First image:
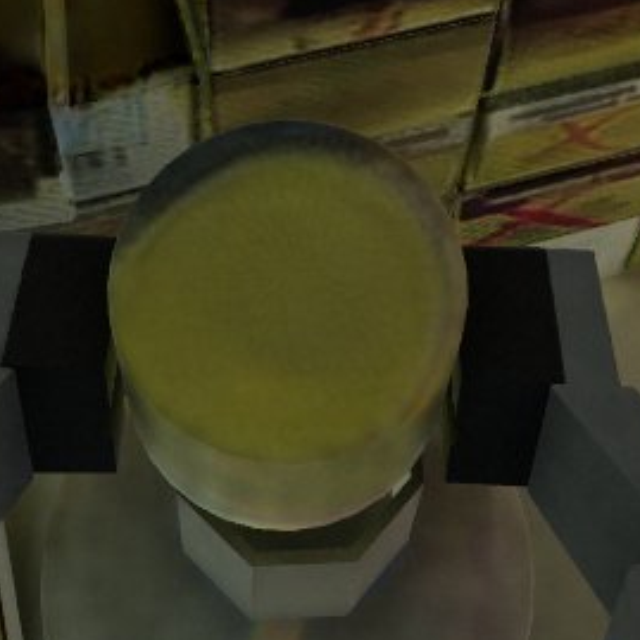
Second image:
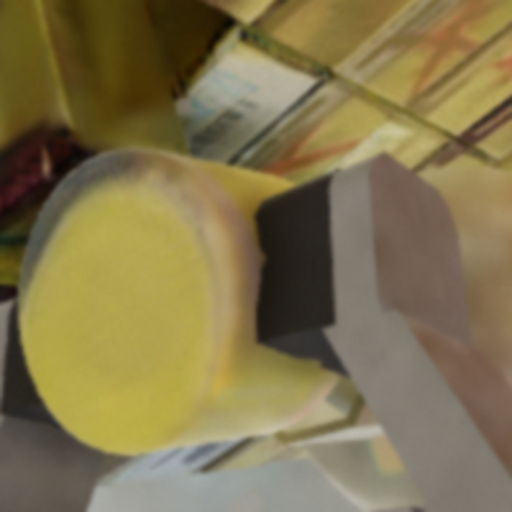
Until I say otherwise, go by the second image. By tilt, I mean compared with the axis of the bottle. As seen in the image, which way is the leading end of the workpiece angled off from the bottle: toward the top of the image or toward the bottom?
top
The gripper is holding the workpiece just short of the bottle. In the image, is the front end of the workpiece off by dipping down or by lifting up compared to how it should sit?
up
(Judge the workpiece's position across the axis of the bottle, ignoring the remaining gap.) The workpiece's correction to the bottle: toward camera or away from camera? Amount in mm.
Toward camera, 3.2 mm.
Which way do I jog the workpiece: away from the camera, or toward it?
toward
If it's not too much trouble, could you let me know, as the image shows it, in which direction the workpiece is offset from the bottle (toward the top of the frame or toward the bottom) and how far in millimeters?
Toward the top of the frame, 4.1 mm
